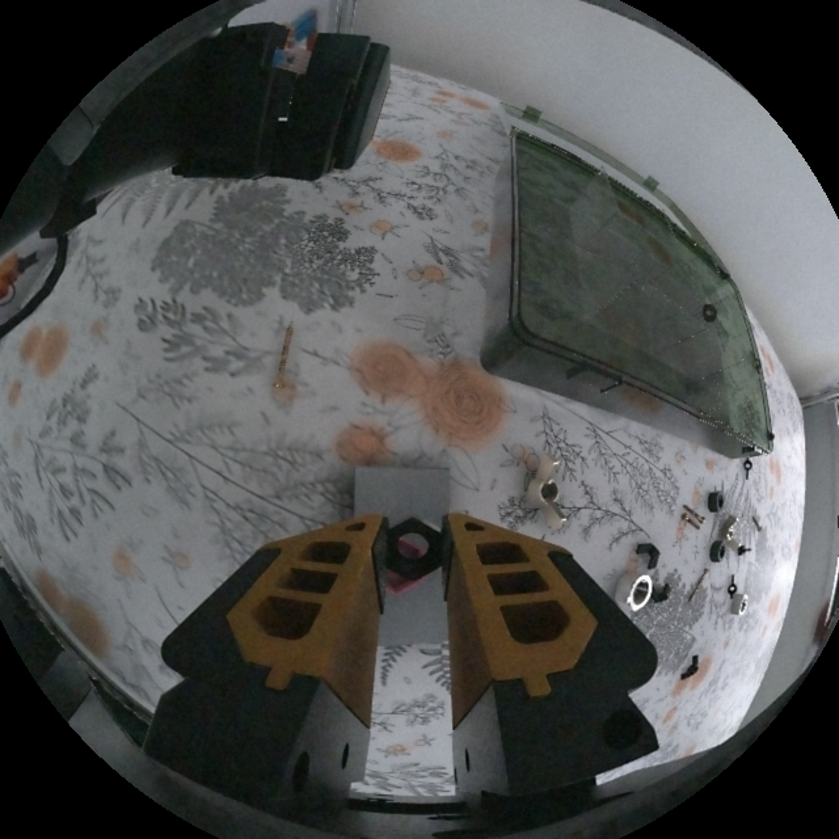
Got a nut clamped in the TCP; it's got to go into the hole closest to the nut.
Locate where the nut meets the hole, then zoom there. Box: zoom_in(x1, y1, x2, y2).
zoom_in(270, 440, 510, 680)
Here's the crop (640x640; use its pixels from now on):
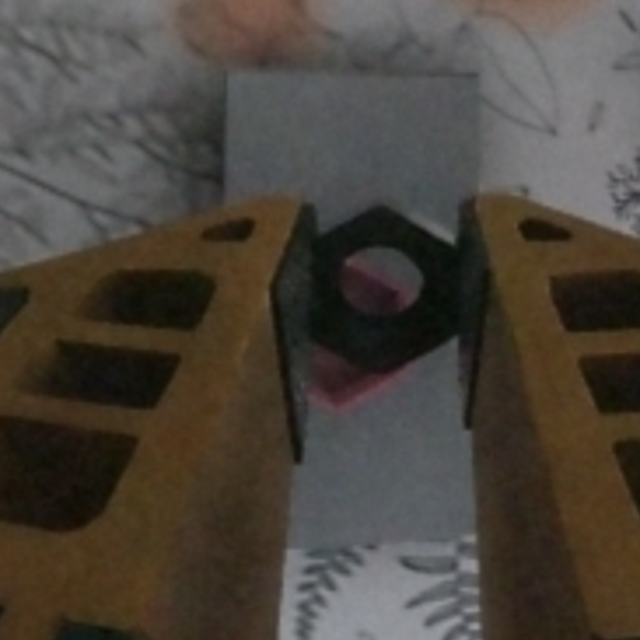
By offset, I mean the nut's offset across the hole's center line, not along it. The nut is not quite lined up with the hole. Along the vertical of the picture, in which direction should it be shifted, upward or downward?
Downward
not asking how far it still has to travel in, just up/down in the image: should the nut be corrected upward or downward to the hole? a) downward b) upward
a
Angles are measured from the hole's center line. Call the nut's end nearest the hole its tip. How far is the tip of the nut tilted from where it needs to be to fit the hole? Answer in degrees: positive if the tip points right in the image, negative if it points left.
+12°
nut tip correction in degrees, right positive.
-12
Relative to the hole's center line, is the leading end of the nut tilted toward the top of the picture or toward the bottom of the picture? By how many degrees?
Up, 3°
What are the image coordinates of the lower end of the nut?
(381, 273)
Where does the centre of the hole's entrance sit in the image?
(337, 334)
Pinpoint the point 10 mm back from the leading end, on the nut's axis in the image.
(379, 292)
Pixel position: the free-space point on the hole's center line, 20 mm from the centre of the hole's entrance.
(357, 366)
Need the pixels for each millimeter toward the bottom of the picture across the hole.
6.0
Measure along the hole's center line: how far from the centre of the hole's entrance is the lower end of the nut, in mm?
33.4 mm
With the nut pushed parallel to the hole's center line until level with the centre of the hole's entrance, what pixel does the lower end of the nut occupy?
(342, 240)
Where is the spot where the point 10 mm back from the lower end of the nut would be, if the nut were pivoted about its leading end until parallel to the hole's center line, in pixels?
(398, 288)
